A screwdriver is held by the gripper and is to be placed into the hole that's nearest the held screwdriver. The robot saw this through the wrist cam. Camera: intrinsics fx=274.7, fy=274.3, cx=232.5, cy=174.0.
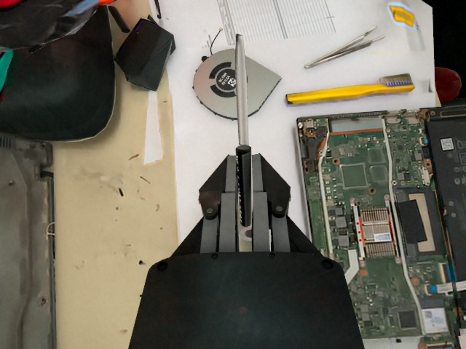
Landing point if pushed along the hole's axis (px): (246, 235)
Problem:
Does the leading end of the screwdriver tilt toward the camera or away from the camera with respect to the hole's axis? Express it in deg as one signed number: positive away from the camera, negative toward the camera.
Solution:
12
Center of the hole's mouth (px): (250, 233)
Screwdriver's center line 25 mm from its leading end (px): (244, 199)
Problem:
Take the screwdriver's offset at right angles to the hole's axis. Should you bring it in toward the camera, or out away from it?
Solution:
Out away from it
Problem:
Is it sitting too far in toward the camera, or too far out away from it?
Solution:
Too far in toward the camera
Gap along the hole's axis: 13.2 mm
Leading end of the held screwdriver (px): (245, 222)
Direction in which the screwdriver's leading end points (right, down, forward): [0.05, 0.82, 0.58]
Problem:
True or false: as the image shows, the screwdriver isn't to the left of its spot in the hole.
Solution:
False
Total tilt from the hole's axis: 12°
